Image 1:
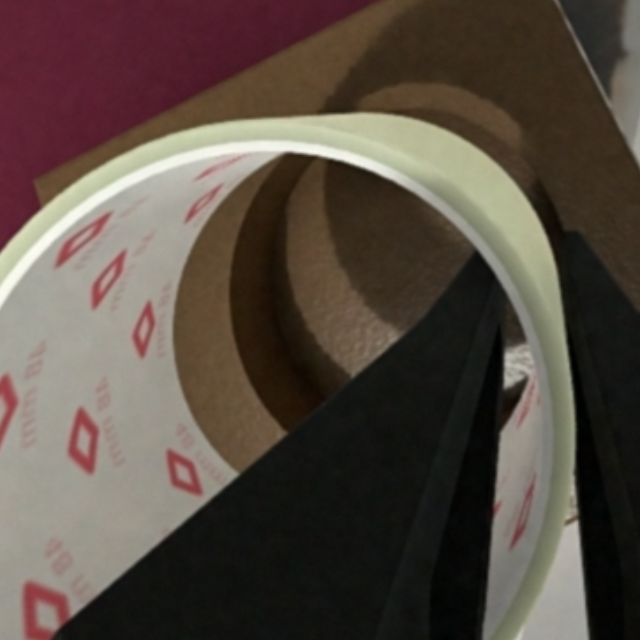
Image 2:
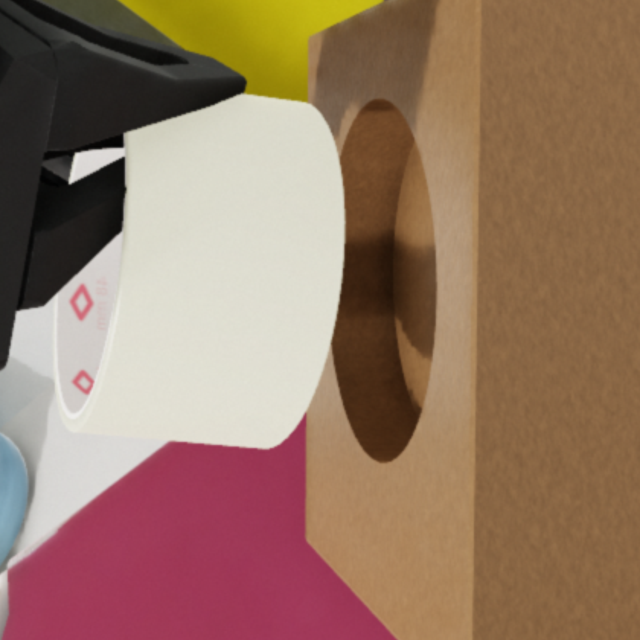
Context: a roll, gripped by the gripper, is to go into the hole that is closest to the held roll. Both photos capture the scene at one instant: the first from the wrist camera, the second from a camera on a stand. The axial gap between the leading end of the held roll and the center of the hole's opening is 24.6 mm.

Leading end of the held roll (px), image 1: (359, 315)
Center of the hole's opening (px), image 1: (395, 283)
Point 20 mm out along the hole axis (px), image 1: (359, 307)
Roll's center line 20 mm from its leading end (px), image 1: (326, 355)
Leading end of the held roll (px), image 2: (277, 275)
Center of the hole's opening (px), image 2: (374, 280)
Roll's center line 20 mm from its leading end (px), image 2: (199, 266)
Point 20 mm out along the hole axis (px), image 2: (294, 281)
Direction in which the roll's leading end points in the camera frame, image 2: [0.98, 0.11, 0.18]
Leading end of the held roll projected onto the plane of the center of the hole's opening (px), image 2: (375, 274)
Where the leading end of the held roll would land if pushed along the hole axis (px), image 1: (403, 285)

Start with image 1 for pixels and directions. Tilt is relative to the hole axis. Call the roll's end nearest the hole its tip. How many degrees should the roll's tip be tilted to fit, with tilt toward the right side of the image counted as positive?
9°

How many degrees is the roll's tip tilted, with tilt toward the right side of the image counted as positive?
-9°

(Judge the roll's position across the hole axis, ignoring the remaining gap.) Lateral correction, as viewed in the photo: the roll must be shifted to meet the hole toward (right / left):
Left

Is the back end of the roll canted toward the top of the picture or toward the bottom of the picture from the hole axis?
Down

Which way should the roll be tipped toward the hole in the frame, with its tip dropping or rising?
dropping

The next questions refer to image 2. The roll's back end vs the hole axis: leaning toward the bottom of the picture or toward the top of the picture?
Up

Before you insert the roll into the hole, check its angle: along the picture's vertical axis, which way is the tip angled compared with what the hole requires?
Down

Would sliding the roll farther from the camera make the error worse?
No

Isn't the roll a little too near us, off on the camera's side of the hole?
Yes
